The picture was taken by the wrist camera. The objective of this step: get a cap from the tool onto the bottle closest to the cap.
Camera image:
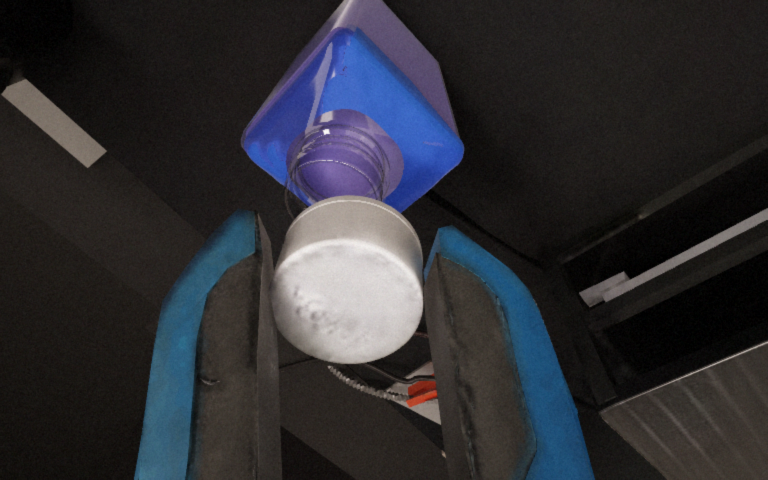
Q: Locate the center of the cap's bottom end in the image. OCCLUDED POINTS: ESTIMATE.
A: (352, 258)
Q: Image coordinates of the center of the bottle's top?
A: (331, 203)
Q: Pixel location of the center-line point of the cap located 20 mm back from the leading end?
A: (346, 300)
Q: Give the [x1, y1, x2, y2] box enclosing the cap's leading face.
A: [283, 194, 422, 313]
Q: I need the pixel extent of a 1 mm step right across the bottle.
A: 2.9
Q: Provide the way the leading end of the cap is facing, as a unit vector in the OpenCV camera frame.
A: [0.02, -0.49, 0.87]
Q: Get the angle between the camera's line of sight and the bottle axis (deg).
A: 32 degrees
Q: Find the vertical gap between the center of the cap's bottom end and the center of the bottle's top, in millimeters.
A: 29.0 mm
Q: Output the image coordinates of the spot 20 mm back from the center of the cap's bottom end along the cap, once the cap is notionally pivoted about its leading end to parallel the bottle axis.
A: (346, 306)
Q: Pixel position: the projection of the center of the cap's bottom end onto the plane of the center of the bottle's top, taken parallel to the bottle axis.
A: (359, 207)
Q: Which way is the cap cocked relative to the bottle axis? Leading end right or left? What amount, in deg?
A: right, 1 degree
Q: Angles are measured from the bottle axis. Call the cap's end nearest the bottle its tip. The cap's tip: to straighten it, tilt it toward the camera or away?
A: Toward, by 5°.
